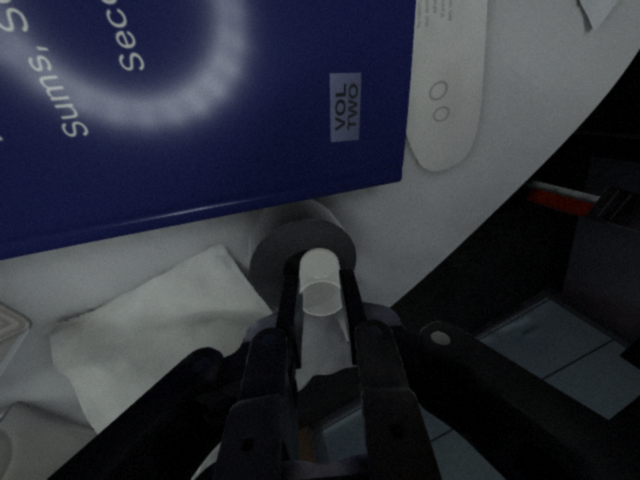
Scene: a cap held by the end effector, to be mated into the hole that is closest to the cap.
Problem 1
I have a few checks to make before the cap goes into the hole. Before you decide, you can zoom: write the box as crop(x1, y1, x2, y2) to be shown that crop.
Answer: crop(250, 190, 390, 330)
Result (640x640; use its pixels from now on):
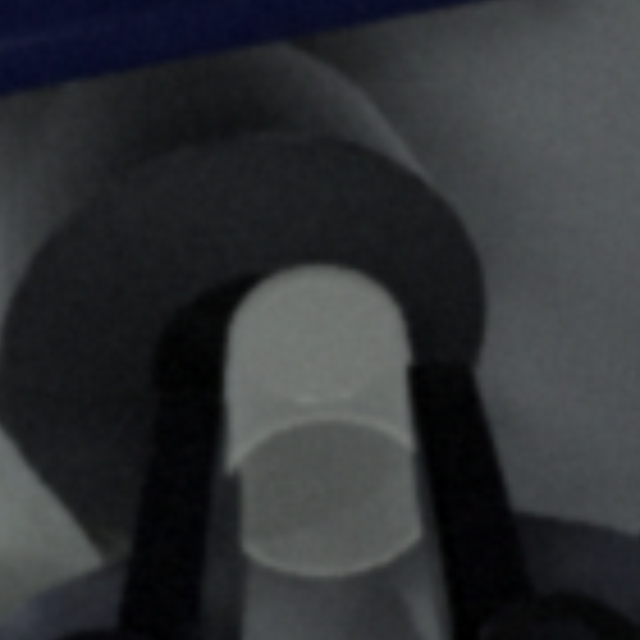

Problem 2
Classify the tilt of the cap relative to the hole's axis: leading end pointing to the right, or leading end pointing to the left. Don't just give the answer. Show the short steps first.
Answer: Leading end at (317, 336)
20 mm back along its center line: (323, 441)
If it were straight, that would be at (361, 435)
The difference has a component of 37.8 px to the left
At about 8.86 px/mm, that's 37.8 / 8.86 = 4.3 mm
Its tail end leans asin(4.3 / 20) = 12° that way, so its leading end points to the right
Answer: Right

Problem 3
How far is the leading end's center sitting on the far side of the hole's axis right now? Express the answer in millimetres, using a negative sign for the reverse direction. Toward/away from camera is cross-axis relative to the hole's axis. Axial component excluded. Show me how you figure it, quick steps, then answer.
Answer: Leading end at (317, 336), hole at (255, 362)
Gap along the axis ≈ 5.4 mm
Pushed straight in, it lands at (306, 313)
Its miss has a component of 26.8 px nearer to the camera
Scale that way ≈ 5.97 px/mm
Offset = 26.8 / 5.97 = 4.5 mm
Answer: -4.5

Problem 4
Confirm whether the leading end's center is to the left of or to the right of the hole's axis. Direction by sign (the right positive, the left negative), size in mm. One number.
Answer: 8.8
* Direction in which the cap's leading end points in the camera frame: [-0.04, -0.51, 0.86]
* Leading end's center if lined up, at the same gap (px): (264, 387)
